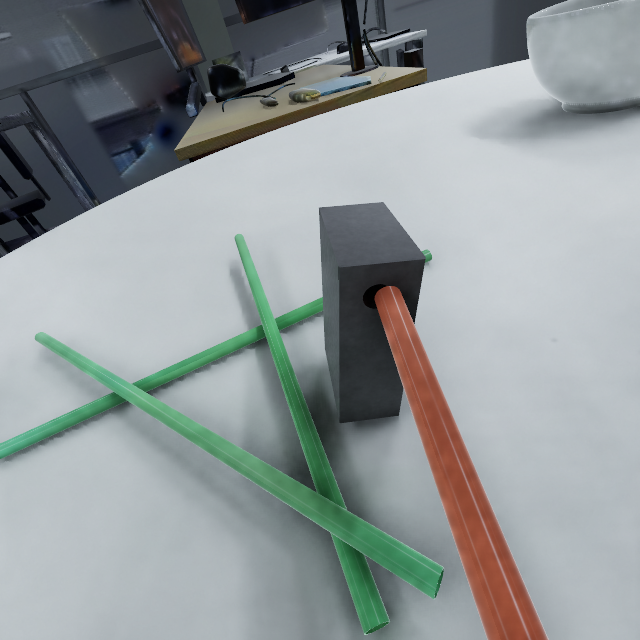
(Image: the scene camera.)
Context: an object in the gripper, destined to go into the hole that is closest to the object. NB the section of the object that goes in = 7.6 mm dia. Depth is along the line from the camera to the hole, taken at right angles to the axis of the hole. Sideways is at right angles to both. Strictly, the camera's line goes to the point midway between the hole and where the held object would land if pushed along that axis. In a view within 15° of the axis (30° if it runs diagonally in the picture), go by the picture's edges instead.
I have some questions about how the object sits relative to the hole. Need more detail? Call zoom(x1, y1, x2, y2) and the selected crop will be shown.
zoom(340, 260, 460, 380)
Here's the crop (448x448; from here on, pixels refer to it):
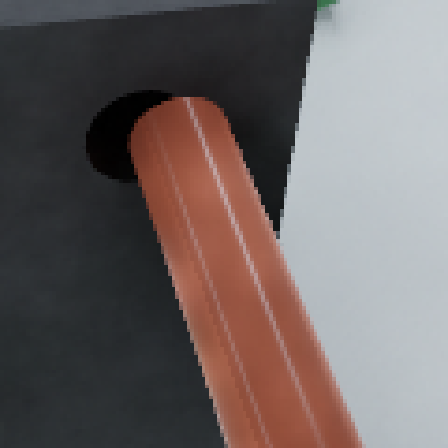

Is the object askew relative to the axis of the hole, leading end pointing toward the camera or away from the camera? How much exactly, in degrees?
Toward, 5°

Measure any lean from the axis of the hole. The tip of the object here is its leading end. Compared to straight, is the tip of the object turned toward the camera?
Yes

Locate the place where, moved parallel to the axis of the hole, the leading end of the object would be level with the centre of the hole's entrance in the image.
(174, 130)

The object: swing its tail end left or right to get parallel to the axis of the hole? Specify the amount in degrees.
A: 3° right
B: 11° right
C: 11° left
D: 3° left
A

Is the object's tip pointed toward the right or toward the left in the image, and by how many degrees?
Toward the right, 3°

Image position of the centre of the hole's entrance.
(139, 137)

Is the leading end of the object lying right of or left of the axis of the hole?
Right

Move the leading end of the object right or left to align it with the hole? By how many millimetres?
Left, 2.6 mm

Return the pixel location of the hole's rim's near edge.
(120, 96)

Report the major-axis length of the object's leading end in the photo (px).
102 px

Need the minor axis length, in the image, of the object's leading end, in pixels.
72 px

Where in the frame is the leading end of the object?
(177, 136)

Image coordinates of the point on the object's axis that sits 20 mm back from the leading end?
(254, 336)

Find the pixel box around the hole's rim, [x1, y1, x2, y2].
[85, 90, 194, 181]

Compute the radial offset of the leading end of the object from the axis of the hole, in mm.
2.7 mm
